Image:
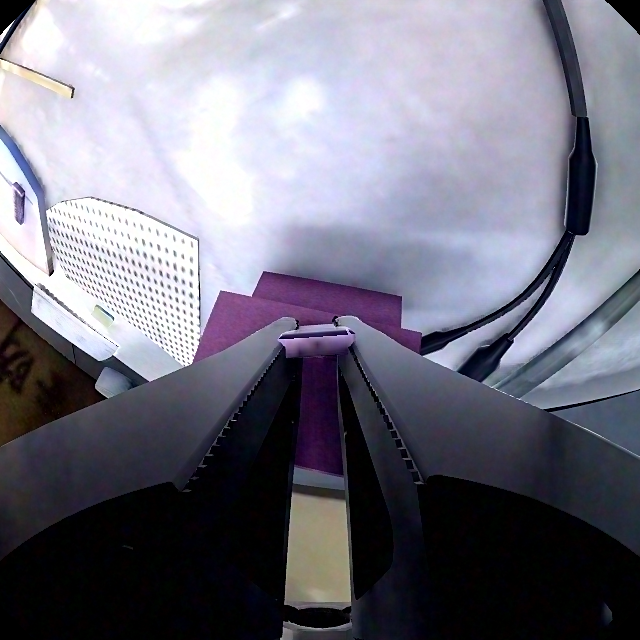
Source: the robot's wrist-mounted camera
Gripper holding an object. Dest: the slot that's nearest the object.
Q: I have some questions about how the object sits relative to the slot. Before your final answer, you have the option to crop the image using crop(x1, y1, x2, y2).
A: crop(180, 160, 460, 440)
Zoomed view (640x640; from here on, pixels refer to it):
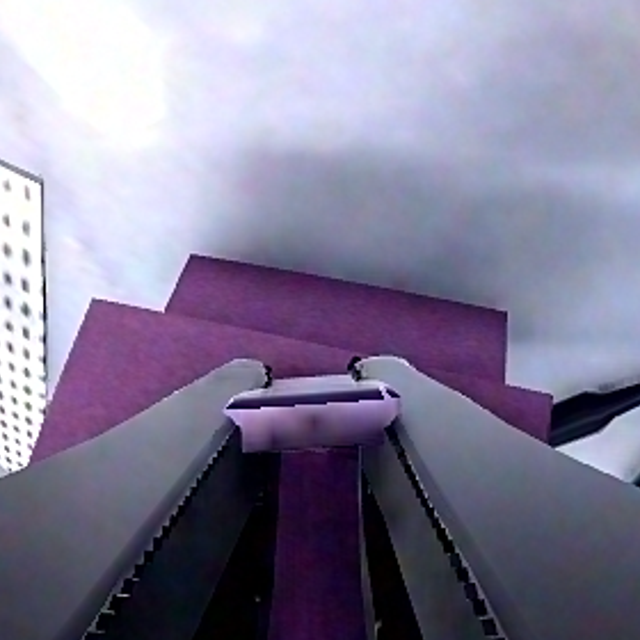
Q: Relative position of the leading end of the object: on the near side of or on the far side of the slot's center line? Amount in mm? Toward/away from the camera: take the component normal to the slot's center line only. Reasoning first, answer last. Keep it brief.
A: Leading end at (319, 392), slot at (319, 430)
Gap along the axis ≈ 3.8 mm
Pushed straight in, it lands at (319, 403)
Its miss has a component of 26.7 px to the far side
Scale that way ≈ 7.25 px/mm
Offset = 26.7 / 7.25 = 3.7 mm
Answer: Far side, 3.7 mm
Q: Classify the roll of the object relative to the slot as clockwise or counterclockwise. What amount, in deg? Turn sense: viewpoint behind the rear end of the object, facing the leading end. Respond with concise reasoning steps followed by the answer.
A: Across its leading end, its midline runs from (269, 395) to (369, 388)
Matched to the slot, that would run from (270, 381) to (368, 403)
So it's rolled about 17° counterclockwise
Answer: Counterclockwise, 17 degrees
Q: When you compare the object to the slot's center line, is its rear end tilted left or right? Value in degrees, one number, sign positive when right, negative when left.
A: -1
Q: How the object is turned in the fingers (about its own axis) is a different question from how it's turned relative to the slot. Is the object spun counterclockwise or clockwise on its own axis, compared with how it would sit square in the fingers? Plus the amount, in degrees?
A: Counterclockwise, 4 degrees
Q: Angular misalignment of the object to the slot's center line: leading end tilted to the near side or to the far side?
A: Far side
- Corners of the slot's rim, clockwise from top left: (270, 397), (379, 421), (370, 463), (259, 438)
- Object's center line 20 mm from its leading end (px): (316, 403)
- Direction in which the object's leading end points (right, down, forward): [0.01, -0.01, 1.00]
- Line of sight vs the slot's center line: 19 degrees
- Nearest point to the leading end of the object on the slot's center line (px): (319, 420)
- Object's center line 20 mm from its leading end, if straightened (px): (321, 314)
